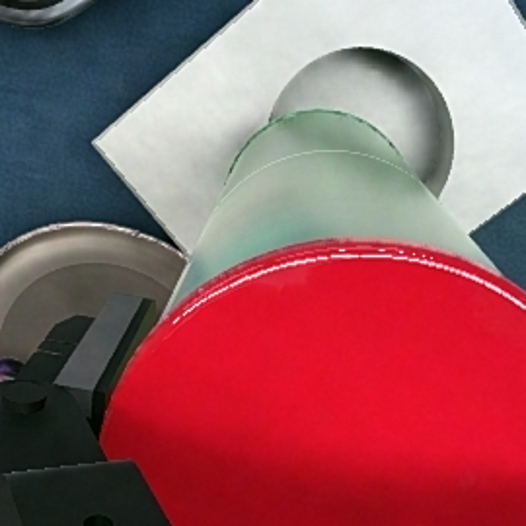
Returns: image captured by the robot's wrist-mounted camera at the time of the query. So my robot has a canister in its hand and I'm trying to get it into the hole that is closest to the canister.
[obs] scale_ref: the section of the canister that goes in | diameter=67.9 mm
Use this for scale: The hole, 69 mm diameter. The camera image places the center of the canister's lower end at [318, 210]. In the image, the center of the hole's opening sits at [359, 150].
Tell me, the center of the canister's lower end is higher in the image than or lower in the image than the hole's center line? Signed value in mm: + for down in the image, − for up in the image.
18.5
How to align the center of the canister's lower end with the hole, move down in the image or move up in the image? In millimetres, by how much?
Up, 18.5 mm
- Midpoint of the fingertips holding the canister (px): [343, 385]
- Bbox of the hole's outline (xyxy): [265, 47, 454, 244]
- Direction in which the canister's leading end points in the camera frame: [-0.01, -0.41, 0.91]
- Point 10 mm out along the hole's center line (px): [361, 153]
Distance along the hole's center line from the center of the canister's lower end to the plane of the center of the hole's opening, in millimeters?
Can't tell exactly when looking along the axis: roughly 2 to 34 mm. A look from the side would help.
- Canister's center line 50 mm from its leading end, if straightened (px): [322, 242]
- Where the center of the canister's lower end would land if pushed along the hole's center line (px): [317, 201]
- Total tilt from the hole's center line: 0°
